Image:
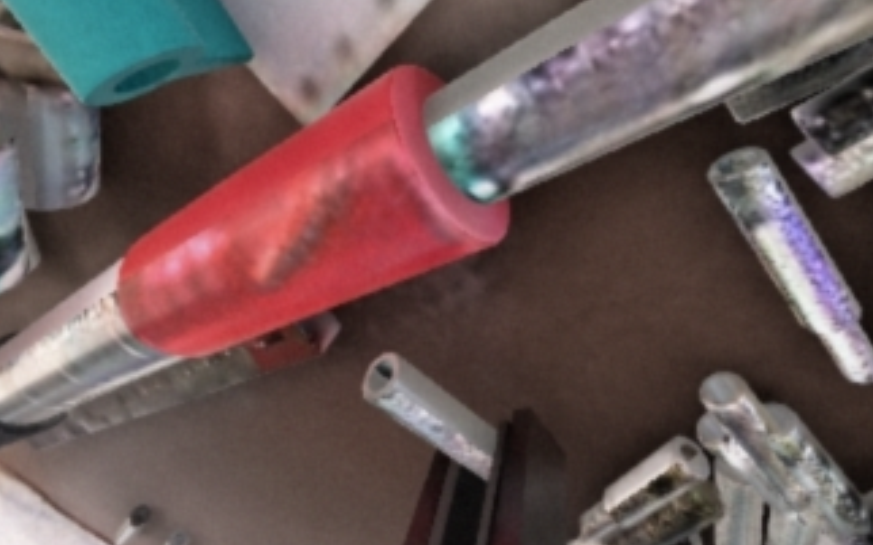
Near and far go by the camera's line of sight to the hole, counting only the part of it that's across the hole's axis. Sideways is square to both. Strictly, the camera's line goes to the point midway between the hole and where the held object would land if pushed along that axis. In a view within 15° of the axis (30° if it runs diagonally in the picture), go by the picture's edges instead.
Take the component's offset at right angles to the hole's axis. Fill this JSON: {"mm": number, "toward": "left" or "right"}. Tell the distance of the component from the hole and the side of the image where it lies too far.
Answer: {"mm": 1.9, "toward": "right"}

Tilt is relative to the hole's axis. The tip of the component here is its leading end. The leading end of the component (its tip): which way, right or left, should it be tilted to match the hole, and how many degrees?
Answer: Right, 14°

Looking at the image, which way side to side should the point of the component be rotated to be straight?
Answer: Right

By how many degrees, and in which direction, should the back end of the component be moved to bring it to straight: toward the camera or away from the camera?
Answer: 10°, toward the camera

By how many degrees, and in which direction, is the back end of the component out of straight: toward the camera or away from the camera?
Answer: 10°, away from the camera
